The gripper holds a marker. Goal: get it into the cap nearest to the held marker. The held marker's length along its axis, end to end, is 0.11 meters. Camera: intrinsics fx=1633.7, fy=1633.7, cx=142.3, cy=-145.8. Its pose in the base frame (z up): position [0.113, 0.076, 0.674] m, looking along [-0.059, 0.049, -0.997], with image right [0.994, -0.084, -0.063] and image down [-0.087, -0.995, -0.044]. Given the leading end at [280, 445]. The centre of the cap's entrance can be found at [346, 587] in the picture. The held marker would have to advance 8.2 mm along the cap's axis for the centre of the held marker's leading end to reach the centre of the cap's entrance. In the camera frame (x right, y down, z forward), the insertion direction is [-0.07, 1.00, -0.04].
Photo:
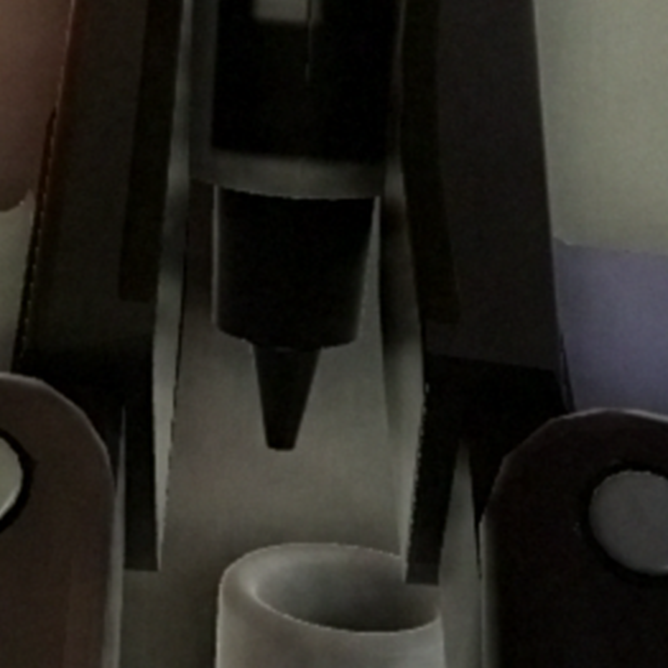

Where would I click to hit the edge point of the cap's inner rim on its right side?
[441, 599]

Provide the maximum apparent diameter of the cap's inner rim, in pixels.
187 px

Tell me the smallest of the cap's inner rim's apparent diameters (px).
73 px

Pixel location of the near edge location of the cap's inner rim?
[345, 626]

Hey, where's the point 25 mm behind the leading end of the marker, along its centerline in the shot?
[301, 72]

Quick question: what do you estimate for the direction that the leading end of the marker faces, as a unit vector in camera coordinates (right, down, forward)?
[-0.05, 1.00, 0.00]

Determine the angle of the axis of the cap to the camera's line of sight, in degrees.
69 degrees

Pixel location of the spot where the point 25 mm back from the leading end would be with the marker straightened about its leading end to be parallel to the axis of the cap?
[306, 71]

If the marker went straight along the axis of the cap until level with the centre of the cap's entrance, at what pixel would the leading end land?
[272, 569]

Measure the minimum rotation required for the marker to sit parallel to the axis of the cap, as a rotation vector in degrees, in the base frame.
[-2, 0, -1]

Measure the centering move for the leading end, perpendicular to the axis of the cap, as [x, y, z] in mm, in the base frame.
[4.8, -0.8, 1.7]

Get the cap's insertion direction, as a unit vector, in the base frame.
[-0.16, -0.99, 0.00]

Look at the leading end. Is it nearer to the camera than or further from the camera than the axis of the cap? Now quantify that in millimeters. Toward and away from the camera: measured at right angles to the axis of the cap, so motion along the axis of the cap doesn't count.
Further, 1.4 mm

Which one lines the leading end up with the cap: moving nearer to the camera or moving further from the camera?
Nearer

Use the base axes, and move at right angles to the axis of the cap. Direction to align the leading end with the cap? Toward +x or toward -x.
+x

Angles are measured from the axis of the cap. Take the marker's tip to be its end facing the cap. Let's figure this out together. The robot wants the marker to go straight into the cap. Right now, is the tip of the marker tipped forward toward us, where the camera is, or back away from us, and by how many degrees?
Back away from us, 2 degrees.

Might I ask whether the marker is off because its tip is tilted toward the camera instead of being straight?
No

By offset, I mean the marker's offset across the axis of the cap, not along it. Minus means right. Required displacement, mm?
-4.9 mm

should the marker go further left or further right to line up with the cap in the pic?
further right
